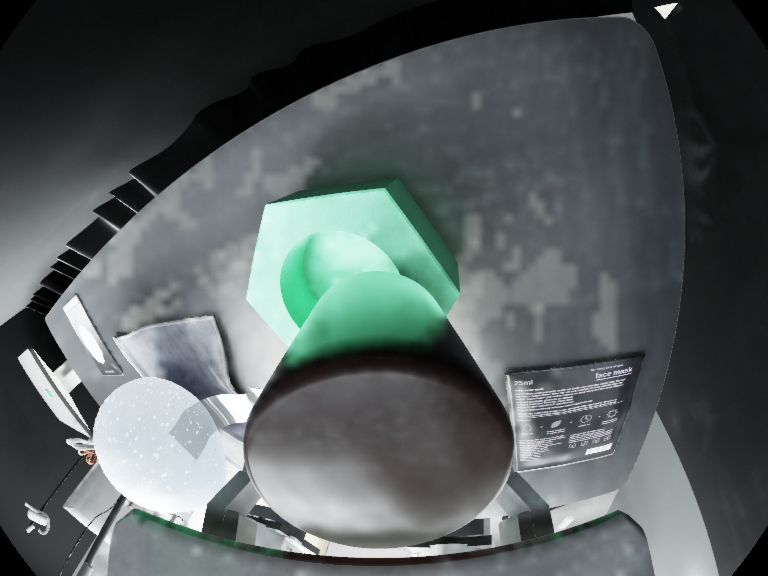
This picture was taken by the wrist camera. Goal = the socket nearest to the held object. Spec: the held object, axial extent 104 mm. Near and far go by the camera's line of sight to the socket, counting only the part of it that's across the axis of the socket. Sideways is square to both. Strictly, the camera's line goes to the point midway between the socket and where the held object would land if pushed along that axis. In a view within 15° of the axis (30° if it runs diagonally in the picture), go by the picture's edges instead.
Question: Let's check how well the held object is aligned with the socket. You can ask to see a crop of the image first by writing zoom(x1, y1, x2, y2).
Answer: zoom(160, 120, 610, 570)
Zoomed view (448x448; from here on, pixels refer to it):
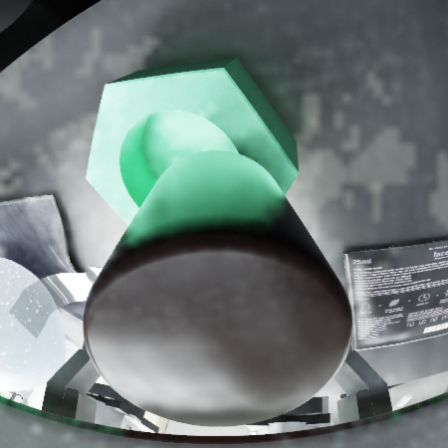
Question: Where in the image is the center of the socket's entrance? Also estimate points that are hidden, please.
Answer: [178, 176]
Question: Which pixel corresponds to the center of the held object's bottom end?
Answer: [216, 222]
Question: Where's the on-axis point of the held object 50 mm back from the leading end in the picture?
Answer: [217, 268]
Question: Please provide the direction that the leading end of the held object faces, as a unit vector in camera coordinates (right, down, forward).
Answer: [-0.02, -0.23, 0.97]
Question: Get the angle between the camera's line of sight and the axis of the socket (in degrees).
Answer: 34°
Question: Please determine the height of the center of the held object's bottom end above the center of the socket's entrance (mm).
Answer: 20.8 mm
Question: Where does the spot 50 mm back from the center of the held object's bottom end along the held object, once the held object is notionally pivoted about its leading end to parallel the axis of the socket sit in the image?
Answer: [194, 286]
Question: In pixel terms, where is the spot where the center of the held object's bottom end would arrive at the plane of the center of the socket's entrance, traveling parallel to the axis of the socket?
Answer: [223, 202]
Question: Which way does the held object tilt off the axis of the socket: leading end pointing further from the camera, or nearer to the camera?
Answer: further
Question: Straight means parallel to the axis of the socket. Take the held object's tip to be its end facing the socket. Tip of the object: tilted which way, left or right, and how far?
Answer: 5° to the left
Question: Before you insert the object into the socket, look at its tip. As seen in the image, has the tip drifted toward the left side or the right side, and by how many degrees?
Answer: The left side, 5 degrees
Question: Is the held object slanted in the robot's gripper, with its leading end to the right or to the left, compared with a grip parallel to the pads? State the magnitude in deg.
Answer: 0°
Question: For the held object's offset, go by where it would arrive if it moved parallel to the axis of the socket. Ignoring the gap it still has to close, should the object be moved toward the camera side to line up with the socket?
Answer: Yes
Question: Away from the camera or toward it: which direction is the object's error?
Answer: Away from the camera.
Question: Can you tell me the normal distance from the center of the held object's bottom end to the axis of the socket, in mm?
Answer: 32.2 mm
